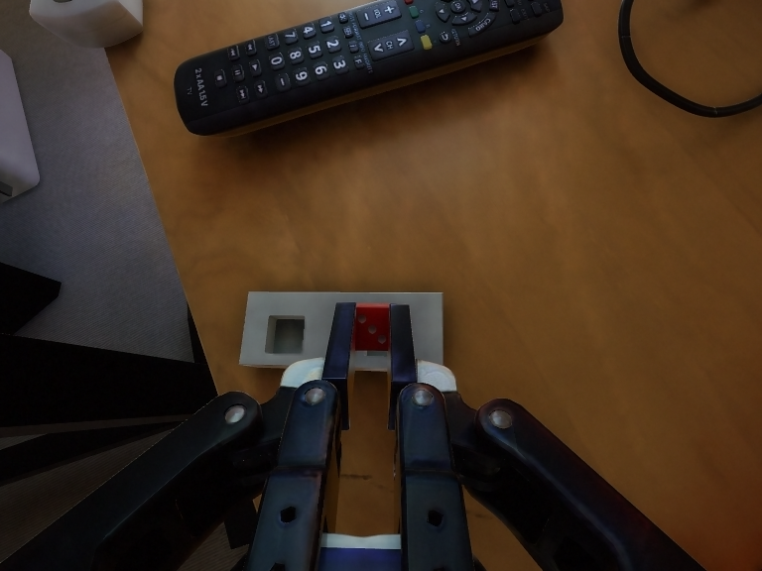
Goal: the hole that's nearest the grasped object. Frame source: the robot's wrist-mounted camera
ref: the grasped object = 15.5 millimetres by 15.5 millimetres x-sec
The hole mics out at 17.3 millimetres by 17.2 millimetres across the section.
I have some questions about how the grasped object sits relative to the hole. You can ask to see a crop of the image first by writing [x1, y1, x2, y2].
[330, 270, 430, 370]
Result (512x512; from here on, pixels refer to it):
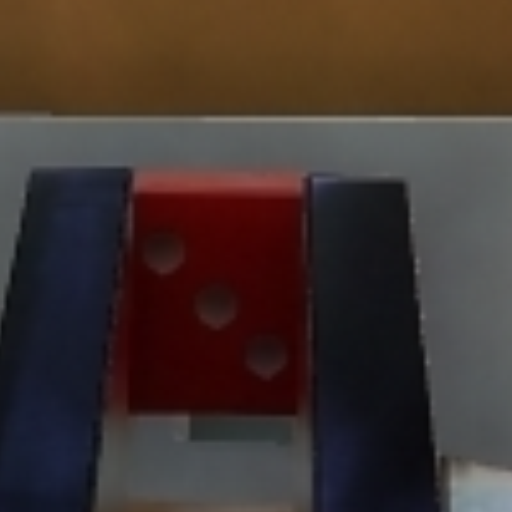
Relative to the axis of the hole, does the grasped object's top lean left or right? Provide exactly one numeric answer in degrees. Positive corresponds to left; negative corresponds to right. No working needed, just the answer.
-6
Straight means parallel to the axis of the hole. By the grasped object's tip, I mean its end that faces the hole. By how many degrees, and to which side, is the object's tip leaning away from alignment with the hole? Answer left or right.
6 degrees, left
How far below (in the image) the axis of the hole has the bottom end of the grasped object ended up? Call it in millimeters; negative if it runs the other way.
-2.1
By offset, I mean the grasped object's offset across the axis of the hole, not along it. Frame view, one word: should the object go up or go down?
down
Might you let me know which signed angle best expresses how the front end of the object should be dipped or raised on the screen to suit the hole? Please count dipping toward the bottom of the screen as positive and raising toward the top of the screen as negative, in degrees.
+17°
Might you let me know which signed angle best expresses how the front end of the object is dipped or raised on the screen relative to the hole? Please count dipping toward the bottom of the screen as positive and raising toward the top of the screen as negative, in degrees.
-17°
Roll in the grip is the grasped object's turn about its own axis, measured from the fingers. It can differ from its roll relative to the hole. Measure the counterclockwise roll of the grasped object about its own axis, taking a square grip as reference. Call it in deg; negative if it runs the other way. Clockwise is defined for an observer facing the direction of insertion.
1
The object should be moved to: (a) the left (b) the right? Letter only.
b
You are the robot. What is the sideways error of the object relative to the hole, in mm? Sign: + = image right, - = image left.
-1.9 mm
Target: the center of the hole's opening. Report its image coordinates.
(276, 340)
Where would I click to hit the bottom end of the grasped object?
(220, 275)
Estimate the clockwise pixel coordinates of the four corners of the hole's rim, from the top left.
(180, 239), (381, 241), (377, 445), (170, 440)
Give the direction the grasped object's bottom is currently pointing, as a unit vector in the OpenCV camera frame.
[0.01, -0.02, 1.00]
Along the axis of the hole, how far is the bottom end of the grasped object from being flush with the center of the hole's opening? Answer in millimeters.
Can't tell exactly from nearly end-on: roughly 17 to 34 mm. A side view would help.
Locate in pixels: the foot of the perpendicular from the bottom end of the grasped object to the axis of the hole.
(246, 302)
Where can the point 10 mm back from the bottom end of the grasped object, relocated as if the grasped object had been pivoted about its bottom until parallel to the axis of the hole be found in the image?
(200, 250)
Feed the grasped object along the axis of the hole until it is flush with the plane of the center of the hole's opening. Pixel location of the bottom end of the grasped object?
(254, 316)
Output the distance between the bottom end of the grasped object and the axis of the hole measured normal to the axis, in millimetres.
2.8 mm
